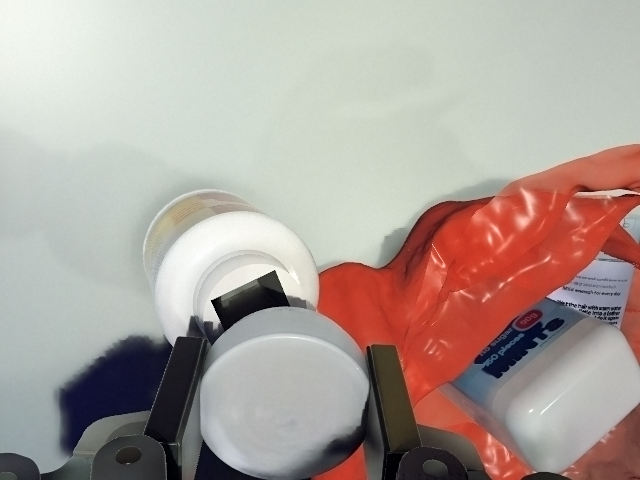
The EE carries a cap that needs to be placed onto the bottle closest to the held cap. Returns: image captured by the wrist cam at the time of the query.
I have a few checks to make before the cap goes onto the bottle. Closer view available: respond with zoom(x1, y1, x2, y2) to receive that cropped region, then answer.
zoom(70, 140, 410, 480)
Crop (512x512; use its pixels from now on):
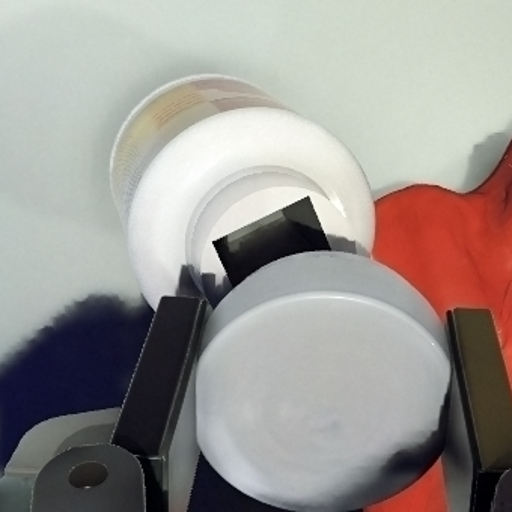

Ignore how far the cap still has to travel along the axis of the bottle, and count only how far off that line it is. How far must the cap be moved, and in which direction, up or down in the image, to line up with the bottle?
2.2 mm up

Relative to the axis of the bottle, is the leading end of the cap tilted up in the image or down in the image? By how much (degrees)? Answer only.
10.4° up

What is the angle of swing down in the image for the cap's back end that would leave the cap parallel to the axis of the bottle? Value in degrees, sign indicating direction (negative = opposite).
-10.4

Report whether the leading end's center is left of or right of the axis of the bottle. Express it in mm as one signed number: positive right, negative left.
-1.8

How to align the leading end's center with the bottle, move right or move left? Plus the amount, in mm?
1.8 mm right

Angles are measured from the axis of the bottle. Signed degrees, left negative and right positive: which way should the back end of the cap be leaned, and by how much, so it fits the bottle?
+16.5°

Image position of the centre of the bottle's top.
(280, 263)

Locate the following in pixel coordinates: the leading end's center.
(324, 349)

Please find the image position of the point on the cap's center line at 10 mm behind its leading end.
(324, 387)

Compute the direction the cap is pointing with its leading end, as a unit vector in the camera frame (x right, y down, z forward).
[-0.04, -0.38, 0.92]

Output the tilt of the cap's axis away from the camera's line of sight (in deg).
34.5

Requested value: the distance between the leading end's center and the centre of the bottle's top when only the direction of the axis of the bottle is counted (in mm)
37.6

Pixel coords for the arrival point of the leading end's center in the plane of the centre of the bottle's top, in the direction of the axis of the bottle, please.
(272, 275)

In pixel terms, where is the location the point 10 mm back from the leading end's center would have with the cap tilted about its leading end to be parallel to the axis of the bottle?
(343, 375)

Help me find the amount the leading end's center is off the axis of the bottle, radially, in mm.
2.8
